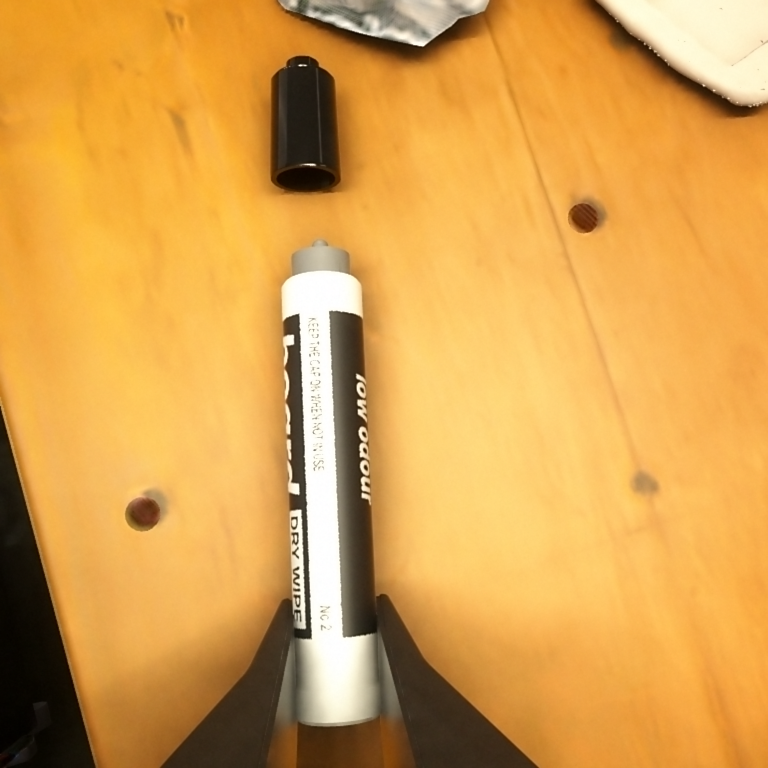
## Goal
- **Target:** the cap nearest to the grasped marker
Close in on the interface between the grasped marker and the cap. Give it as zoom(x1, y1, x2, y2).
zoom(170, 50, 530, 410)
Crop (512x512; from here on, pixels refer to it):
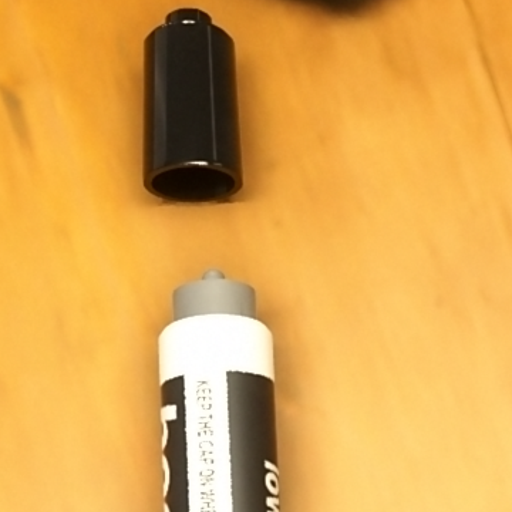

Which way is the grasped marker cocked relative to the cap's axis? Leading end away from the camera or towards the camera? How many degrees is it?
4° away

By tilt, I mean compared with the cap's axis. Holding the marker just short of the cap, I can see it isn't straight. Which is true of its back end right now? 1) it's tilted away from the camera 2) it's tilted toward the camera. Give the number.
2
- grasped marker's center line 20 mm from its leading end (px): (218, 389)
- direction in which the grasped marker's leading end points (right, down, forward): [-0.05, -0.98, 0.20]
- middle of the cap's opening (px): (193, 183)
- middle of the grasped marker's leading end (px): (213, 269)

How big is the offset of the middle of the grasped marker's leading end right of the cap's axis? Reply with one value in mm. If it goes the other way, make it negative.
2.8

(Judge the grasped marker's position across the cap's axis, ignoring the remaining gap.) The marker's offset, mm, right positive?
2.8 mm
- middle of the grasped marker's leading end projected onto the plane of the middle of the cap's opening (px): (209, 166)

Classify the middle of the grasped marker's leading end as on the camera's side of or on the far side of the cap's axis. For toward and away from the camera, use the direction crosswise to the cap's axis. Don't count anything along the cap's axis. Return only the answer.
camera's side

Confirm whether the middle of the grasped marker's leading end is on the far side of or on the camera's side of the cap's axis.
camera's side
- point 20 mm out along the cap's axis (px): (196, 299)
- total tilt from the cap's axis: 4°
